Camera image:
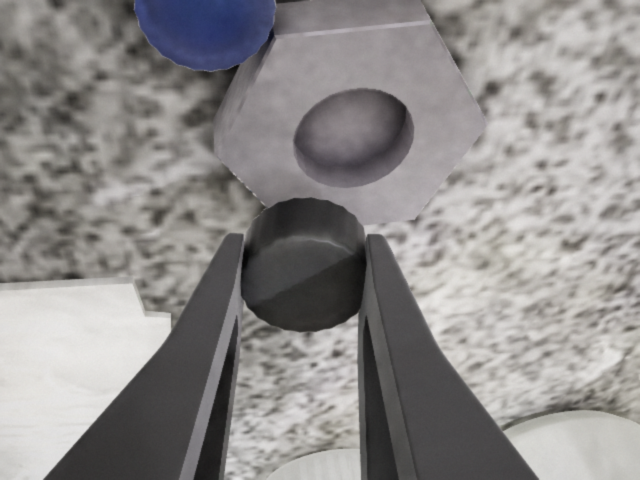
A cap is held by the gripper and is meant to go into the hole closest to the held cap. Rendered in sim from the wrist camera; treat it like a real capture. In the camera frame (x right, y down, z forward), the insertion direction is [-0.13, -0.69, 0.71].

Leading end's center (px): (305, 245)
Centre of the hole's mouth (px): (353, 141)
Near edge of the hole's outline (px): (344, 88)
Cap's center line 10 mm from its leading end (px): (305, 278)
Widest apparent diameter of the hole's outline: 124 px
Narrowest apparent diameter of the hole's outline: 96 px
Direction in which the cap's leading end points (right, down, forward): [0.00, -0.62, 0.78]
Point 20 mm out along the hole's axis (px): (370, 200)
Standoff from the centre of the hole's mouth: 23 mm
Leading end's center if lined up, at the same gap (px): (373, 209)
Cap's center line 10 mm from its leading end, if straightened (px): (311, 281)
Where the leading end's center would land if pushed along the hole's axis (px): (293, 174)
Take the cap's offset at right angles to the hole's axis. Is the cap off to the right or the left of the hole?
It's off to the left.
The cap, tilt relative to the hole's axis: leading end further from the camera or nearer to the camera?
Further
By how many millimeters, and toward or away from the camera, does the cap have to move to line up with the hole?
5 mm toward the camera.
